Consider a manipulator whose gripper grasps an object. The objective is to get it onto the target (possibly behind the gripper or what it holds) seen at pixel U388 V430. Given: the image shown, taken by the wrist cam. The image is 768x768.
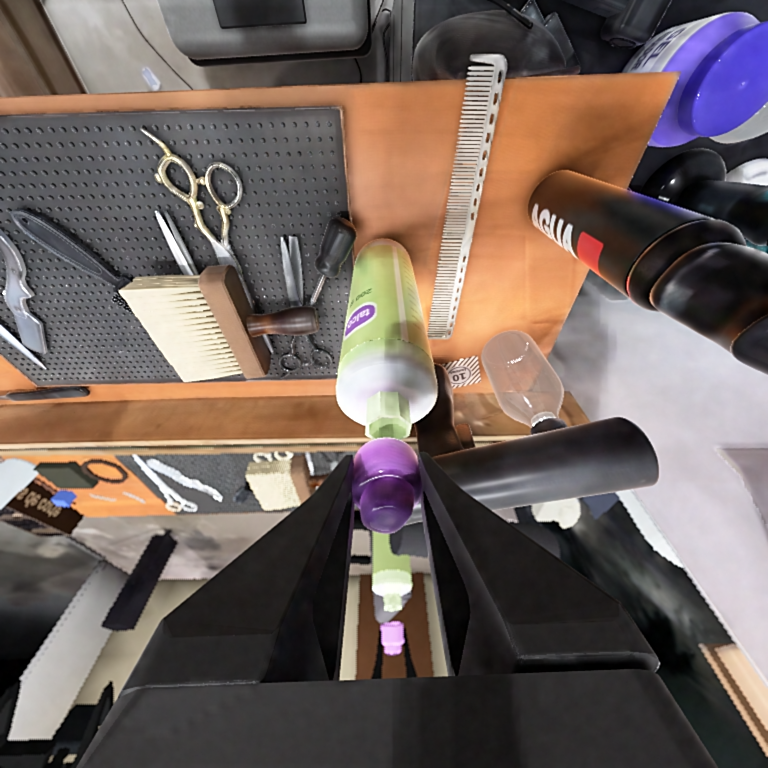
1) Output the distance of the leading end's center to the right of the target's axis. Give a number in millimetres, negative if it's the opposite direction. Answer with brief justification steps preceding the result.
Leading end at (385, 462), target at (388, 430)
Gap along the axis ≈ 15.9 mm
Pushed straight on, it lands at (384, 432)
Its miss has a component of 3.2 px to the left
Scale that way ≈ 2.14 px/mm
Offset = 3.2 / 2.14 = 1.5 mm
=> -1.5

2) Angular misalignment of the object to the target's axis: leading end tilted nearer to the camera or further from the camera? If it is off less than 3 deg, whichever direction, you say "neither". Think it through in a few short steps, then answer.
If it were straight, the object would be seen about 59° from end-on
It's seen about 42° from end-on
Its back end leans 59 - 42 = 17° nearer to the camera, so its leading end points further from the camera
=> Further
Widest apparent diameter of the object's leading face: 64 px
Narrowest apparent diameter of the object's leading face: 49 px
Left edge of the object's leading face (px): (353, 463)
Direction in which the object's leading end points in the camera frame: [-0.03, -0.45, 0.89]
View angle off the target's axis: 53 deg
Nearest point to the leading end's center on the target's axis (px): (389, 460)
